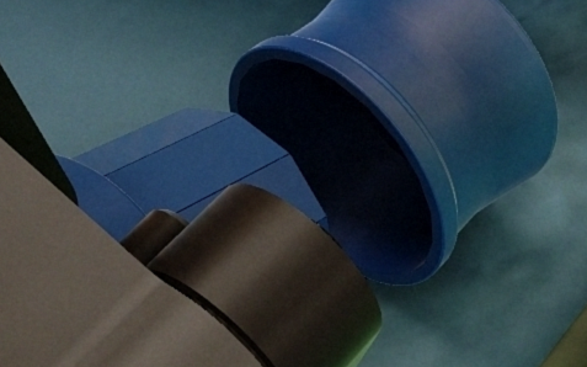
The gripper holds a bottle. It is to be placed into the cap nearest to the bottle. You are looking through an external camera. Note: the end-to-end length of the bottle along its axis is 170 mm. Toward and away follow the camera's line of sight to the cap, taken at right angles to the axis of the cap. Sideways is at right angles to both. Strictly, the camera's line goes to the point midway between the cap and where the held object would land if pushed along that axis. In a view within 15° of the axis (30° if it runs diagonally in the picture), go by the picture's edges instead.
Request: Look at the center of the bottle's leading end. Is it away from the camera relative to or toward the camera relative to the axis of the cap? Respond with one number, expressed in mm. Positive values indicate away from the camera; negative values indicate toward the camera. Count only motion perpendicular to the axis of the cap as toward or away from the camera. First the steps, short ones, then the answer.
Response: Leading end at (232, 231), cap at (331, 171)
Gap along the axis ≈ 20.0 mm
Pushed straight in, it lands at (317, 160)
Its miss has a component of 3.7 px away from the camera
Scale that way ≈ 2.95 px/mm
Offset = 3.7 / 2.95 = 1.3 mm
Final answer: 1.3
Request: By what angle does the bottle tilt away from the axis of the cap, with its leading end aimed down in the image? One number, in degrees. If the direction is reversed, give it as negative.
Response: 8
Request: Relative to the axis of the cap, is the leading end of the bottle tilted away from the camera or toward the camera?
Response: Away
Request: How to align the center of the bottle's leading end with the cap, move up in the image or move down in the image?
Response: Down
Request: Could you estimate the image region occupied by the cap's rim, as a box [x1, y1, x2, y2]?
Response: [238, 59, 433, 274]
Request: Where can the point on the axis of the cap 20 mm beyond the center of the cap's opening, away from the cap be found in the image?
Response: (246, 242)
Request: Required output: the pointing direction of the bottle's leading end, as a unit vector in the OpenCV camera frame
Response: [0.57, -0.32, 0.76]
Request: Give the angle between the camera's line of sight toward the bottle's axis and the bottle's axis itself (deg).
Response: 50°
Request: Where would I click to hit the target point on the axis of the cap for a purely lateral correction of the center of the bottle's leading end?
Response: (246, 242)
